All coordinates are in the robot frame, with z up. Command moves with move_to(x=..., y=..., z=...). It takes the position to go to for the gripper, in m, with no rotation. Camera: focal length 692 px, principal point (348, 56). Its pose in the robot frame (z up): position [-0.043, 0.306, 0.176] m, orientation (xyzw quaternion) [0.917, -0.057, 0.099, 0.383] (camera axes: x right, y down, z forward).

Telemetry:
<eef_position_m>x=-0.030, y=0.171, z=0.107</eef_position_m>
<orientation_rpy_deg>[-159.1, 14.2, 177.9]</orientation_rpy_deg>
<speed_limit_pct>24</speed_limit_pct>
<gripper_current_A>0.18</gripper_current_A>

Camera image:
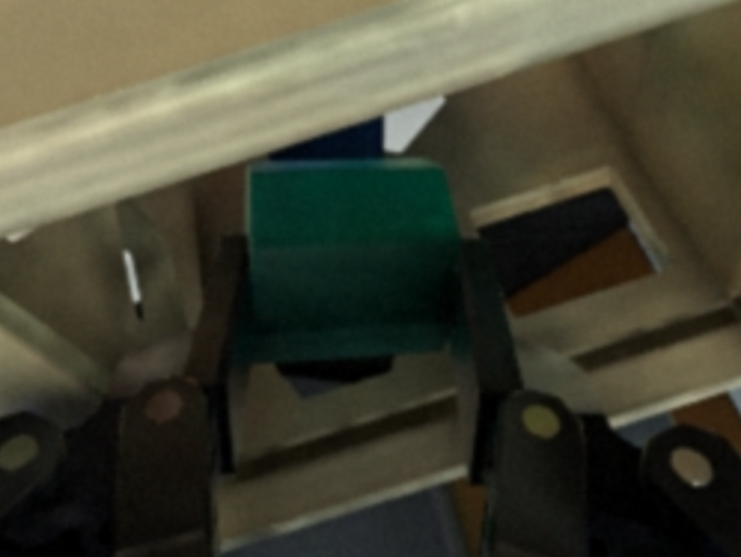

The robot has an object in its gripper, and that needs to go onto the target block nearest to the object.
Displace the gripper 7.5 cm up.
move_to(x=-0.030, y=0.171, z=0.182)
